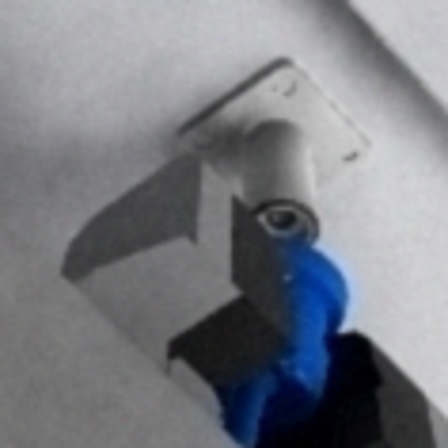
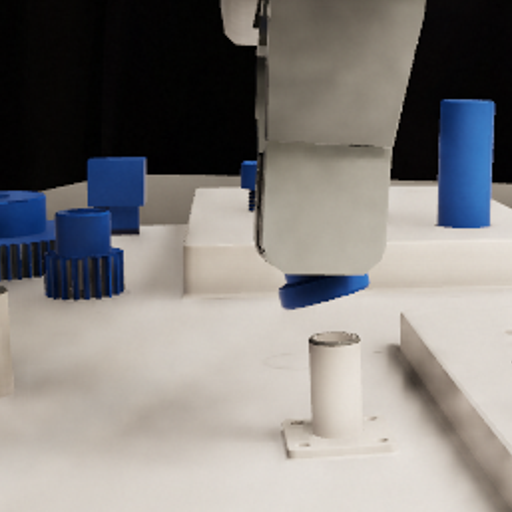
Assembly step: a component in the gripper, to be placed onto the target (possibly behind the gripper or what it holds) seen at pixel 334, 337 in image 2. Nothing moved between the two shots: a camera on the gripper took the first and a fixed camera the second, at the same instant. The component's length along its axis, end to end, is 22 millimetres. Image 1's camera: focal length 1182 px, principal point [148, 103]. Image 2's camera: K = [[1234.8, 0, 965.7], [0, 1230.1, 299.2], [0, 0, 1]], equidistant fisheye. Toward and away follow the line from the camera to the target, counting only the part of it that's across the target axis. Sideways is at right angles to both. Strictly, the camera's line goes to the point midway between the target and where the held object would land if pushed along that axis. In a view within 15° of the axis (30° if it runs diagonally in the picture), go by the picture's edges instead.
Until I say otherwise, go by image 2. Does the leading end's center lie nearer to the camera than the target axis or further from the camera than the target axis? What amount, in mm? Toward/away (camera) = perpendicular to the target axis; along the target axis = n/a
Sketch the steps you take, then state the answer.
Image 2: leading end at [326, 298], target at [334, 337]
Image 1: leading end at [281, 282], target at [281, 231]
Let g be the gap along the axis, d the offset away from image 2's camera, and s the offset to the right in image 2
s ≈ -1.1 mm
In image 2 it looks 6.0 mm out along the axis: 0.98 g + 0.21 d = 6.0
In image 1 it looks 5.3 mm out along the axis: 0.66 g - 0.65 d - 0.37 s = 5.3
Solving: g = 6.4 mm, d = -1.1 mm
=> 1.1 mm nearer

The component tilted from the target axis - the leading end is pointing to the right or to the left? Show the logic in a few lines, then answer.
Leading end at [326, 298]
10 mm back along its center line: [310, 234]
If it were straight, that would be at [326, 232]
The difference has a component of 15.5 px to the left
At about 6.33 px/mm, that's 15.5 / 6.33 = 2.4 mm
Its rear end leans asin(2.4 / 10) = 14° that way, so its leading end points to the right
=> Right
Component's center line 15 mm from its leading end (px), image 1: [249, 393]
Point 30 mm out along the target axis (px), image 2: [334, 142]
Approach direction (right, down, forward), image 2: [-0.08, 0.98, 0.16]
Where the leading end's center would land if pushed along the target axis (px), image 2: [327, 338]
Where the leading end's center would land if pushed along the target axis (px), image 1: [278, 242]
